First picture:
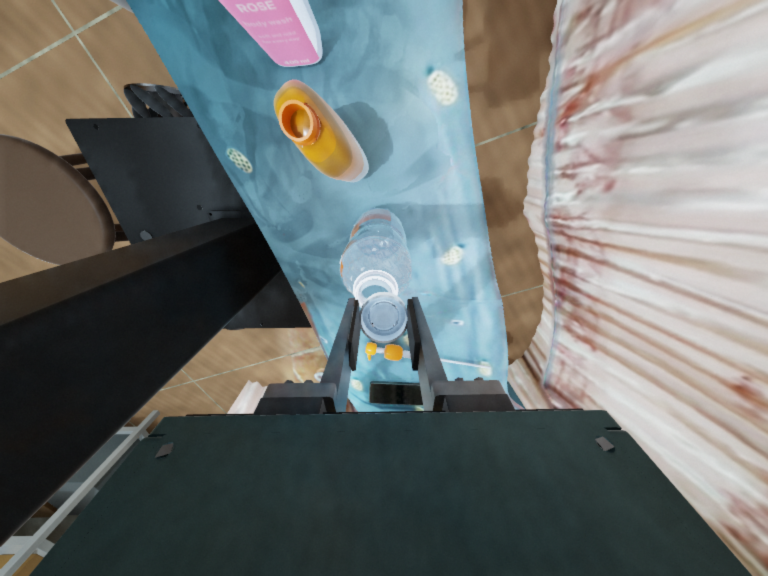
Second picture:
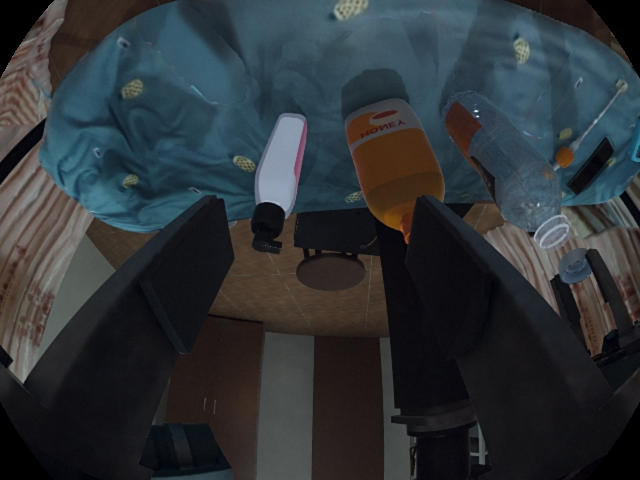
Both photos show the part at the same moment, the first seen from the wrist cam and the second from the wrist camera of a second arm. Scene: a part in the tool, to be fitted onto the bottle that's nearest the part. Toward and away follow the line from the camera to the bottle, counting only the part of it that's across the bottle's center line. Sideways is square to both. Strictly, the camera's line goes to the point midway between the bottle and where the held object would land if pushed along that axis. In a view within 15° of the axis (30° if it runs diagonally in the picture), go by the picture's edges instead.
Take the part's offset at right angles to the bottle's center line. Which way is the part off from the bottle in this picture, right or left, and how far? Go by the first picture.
Right, 7 mm
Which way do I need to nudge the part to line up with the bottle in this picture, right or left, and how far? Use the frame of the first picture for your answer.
Left, 7 mm
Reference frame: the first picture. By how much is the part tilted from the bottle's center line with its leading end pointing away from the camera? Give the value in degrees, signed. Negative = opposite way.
18
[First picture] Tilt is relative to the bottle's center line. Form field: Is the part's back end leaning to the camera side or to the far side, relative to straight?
The back end leans 18° to the camera side.
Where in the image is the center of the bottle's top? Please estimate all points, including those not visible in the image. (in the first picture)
(375, 299)
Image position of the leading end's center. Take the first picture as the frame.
(383, 314)
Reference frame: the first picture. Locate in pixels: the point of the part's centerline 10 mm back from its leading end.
(383, 318)
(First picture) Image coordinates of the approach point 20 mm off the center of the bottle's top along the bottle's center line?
(374, 312)
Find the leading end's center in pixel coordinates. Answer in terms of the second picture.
(574, 260)
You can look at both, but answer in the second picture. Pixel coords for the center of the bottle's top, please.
(557, 242)
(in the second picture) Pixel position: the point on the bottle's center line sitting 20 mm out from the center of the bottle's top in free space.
(566, 262)
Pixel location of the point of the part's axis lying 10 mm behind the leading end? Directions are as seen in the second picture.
(577, 270)
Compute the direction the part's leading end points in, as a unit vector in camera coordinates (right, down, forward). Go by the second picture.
[0.31, -0.73, 0.61]
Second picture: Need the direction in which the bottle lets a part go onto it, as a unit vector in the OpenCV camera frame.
[0.01, -0.80, 0.60]
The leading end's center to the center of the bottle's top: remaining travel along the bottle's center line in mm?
23 mm
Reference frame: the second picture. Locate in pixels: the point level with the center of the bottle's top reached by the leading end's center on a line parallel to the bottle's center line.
(562, 238)
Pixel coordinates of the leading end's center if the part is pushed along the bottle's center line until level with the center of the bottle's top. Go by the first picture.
(383, 298)
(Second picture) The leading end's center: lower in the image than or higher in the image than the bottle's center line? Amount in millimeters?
Higher, 7 mm
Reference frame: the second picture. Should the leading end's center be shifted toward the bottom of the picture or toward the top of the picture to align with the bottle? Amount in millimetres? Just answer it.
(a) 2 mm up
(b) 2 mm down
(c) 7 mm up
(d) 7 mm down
d
